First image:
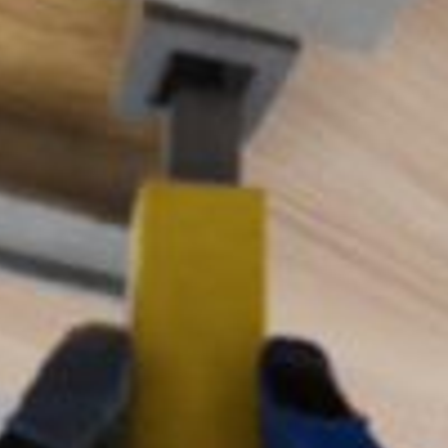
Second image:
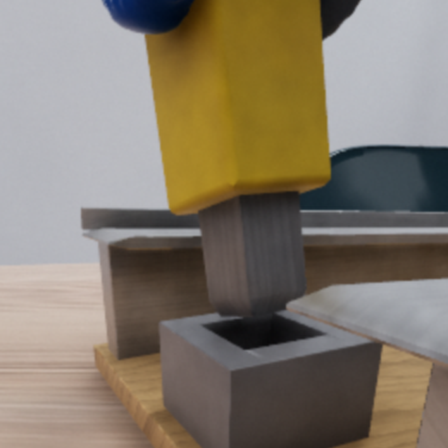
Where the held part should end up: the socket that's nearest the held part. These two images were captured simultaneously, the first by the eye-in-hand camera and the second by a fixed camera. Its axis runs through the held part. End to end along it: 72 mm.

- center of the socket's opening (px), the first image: (200, 86)
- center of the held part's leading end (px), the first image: (202, 101)
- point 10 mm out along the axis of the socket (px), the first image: (199, 131)
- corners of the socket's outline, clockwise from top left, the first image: (170, 51), (254, 68), (228, 118), (149, 102)
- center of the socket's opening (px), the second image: (260, 329)
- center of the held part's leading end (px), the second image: (258, 312)
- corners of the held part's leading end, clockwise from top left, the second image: (215, 317), (262, 307), (304, 306), (252, 318)
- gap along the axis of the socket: 3.1 mm
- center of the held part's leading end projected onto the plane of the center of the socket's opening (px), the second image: (257, 329)
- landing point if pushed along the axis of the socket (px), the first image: (202, 87)
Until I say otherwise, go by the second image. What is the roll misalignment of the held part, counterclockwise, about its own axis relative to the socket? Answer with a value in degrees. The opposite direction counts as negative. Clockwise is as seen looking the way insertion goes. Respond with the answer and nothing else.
7
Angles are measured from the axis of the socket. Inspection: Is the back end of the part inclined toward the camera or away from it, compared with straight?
The back end is inclined 9° away from the camera.
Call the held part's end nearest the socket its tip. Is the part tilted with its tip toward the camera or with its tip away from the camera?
It's tilted 9° with its tip toward the camera.
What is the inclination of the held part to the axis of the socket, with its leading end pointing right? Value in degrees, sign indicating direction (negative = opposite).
8
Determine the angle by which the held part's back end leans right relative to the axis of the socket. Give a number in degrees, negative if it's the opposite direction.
-8
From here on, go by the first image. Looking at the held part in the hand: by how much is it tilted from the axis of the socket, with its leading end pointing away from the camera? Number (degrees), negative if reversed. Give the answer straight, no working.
-12
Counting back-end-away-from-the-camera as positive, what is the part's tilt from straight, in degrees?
12 degrees
